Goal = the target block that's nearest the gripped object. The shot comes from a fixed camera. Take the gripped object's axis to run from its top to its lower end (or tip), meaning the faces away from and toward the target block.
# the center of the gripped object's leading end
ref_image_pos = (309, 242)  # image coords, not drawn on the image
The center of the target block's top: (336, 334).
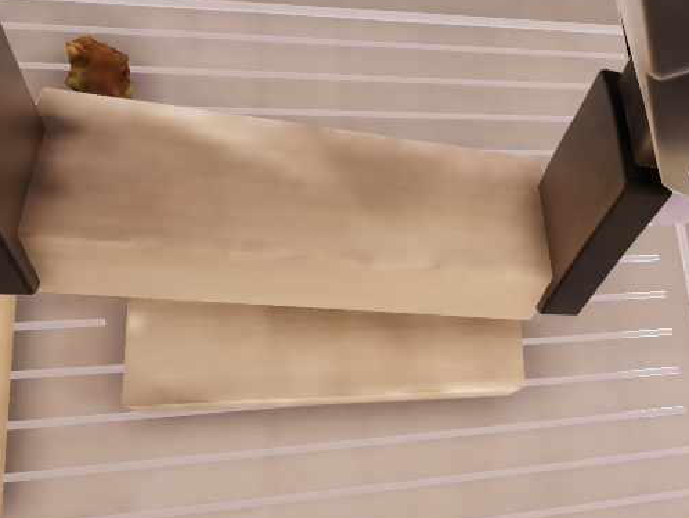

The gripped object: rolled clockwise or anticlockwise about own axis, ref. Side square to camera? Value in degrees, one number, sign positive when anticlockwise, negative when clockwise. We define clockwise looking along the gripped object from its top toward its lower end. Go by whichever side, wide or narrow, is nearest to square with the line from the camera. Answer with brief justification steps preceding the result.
Across its lower end, its midline runs from (44, 219) to (522, 261)
Square to the camera, that would run from (49, 202) to (523, 275)
So it's rolled about 5° anticlockwise
Final answer: +5
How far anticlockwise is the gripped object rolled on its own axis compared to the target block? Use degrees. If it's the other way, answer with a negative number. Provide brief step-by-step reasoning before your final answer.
Across its lower end, its midline runs from (44, 219) to (522, 261)
Matched to the target block, that would run from (42, 225) to (521, 255)
So it's rolled about 2° clockwise
Final answer: -2
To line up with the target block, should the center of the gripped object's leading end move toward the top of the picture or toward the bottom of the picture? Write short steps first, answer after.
Lower end at (309, 242), target block at (336, 334)
Gap along the axis ≈ 25.1 mm
Pushed straight on, it lands at (315, 283)
Its miss has a component of 49.7 px toward the top of the picture
Scale that way ≈ 4.91 px/mm
Offset = 49.7 / 4.91 = 10.1 mm
Final answer: down
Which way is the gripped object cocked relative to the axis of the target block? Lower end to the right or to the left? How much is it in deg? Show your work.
Lower end at (309, 242)
10 mm back along its center line: (315, 206)
If it were straight, that would be at (307, 221)
The difference has a component of 6.5 px to the right
At about 6.79 px/mm, that's 6.5 / 6.79 = 1.0 mm
Its top leans asin(1.0 / 10) = 6° that way, so its lower end points to the left
Final answer: left, 6°
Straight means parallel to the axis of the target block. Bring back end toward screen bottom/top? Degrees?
Toward screen bottom, 16°
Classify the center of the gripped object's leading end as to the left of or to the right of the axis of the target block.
left
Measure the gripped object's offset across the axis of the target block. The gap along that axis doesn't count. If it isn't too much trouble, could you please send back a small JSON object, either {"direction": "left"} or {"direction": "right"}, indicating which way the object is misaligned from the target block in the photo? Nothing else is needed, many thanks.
{"direction": "left"}
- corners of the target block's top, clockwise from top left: (130, 271), (517, 272), (525, 391), (120, 408)
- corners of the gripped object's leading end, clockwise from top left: (61, 153), (515, 206), (530, 321), (24, 292)
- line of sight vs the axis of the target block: 12°
